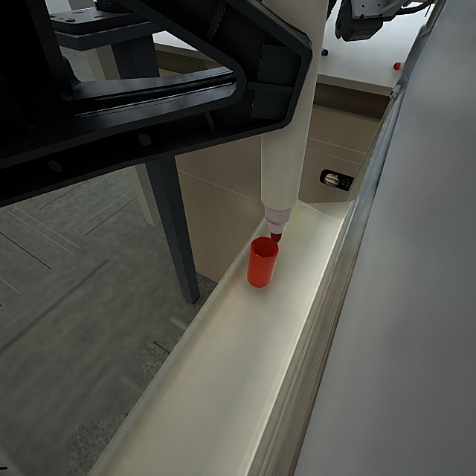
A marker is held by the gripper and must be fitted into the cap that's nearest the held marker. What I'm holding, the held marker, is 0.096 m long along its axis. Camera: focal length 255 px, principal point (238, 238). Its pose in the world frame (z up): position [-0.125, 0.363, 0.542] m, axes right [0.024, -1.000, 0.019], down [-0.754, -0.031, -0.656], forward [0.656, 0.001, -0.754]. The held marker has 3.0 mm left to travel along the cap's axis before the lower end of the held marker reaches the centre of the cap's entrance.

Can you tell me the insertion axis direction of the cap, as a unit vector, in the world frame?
[0.00, 0.00, -1.00]
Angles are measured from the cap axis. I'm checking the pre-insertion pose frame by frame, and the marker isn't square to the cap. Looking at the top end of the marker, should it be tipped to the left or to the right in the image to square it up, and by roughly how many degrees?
To the right, about 4.4°
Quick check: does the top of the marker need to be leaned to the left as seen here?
No.
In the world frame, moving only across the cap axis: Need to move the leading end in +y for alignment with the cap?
yes
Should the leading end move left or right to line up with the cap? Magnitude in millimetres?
left, 4 mm
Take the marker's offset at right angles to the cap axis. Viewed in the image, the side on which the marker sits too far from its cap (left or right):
Right
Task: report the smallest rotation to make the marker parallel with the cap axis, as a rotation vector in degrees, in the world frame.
[4, 0, 0]
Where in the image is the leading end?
(275, 242)
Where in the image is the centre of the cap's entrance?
(264, 247)
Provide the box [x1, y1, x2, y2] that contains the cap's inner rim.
[252, 238, 276, 256]
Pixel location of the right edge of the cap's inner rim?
(276, 249)
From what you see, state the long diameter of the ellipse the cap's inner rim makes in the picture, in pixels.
24 px
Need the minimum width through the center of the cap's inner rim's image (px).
19 px
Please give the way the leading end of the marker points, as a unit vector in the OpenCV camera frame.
[0.06, 0.66, 0.75]
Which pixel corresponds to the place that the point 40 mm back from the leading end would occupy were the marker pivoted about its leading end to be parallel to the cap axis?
(297, 135)
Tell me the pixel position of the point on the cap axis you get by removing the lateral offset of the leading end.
(265, 241)
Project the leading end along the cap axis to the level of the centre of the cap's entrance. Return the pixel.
(274, 247)
